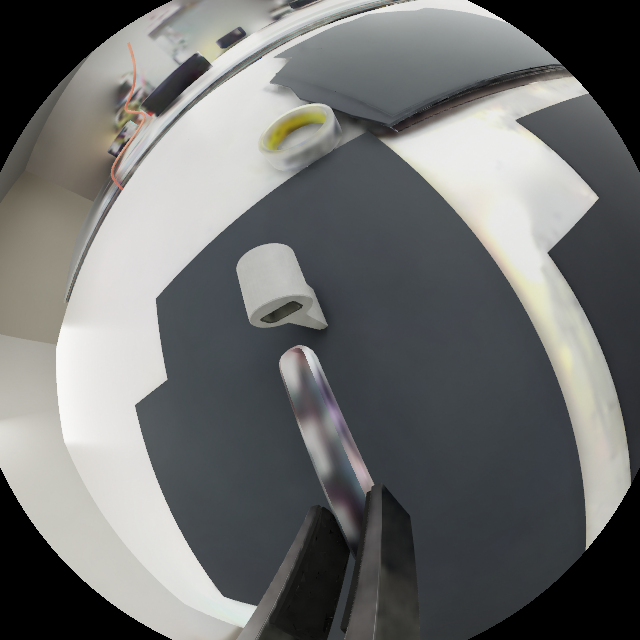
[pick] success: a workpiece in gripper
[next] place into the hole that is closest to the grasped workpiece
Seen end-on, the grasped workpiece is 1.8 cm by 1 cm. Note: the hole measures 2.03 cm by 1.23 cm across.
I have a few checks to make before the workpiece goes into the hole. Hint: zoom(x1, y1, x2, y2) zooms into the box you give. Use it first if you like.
zoom(130, 220, 410, 500)
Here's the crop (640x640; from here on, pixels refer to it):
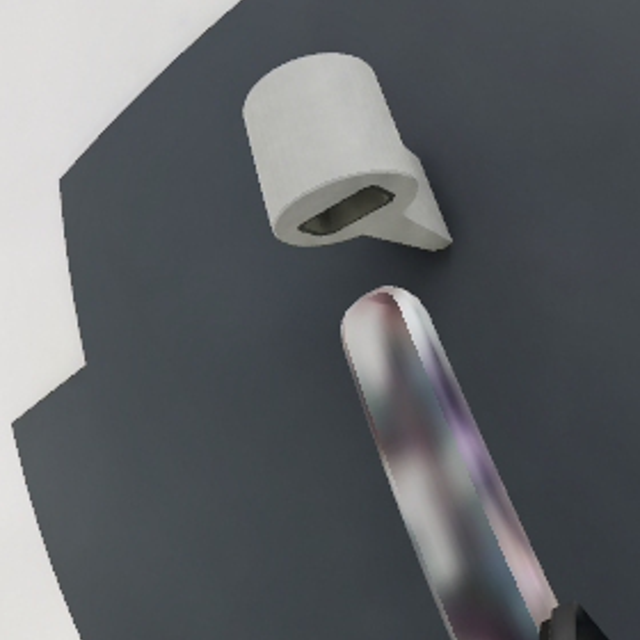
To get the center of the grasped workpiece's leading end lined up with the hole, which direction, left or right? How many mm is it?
right, 0.6 mm
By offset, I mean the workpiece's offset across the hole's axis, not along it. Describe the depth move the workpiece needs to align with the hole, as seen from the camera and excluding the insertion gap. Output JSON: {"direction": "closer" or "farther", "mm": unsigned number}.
{"direction": "farther", "mm": 7.3}
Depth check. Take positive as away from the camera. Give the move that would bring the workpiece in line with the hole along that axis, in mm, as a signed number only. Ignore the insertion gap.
+7.3
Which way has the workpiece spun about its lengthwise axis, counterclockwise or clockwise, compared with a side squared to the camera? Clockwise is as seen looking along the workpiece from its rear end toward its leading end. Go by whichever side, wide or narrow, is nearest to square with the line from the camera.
counterclockwise
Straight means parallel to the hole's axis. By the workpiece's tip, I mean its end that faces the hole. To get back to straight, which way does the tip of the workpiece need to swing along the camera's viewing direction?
Toward the camera
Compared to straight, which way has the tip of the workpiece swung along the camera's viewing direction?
Away from the camera
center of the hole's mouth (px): [347, 212]
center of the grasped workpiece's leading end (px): [374, 299]
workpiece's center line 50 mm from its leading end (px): [460, 520]
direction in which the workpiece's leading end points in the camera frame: [-0.35, -0.72, 0.59]
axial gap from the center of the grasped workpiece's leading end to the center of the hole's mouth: 24.3 mm
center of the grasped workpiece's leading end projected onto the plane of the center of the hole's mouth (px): [340, 201]
